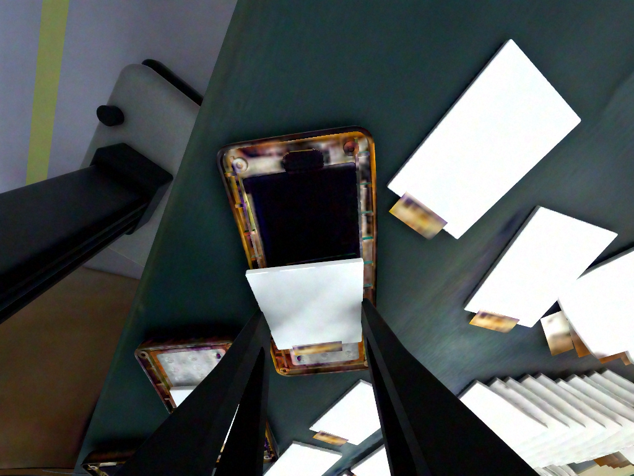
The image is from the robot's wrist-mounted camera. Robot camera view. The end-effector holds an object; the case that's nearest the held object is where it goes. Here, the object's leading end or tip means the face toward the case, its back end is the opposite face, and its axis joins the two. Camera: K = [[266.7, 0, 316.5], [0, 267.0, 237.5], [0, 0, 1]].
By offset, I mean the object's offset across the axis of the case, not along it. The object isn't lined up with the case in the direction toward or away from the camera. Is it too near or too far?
Too far

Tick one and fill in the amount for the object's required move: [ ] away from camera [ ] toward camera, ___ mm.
Toward camera, 7.2 mm

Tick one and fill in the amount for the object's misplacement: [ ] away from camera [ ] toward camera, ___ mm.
Away from camera, 7.2 mm

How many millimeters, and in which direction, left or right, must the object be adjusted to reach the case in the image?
1.2 mm, right

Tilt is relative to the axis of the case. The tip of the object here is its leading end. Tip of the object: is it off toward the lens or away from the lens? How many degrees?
Toward the lens, 15.0°

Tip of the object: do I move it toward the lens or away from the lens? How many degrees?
Away from the lens, 15.0°
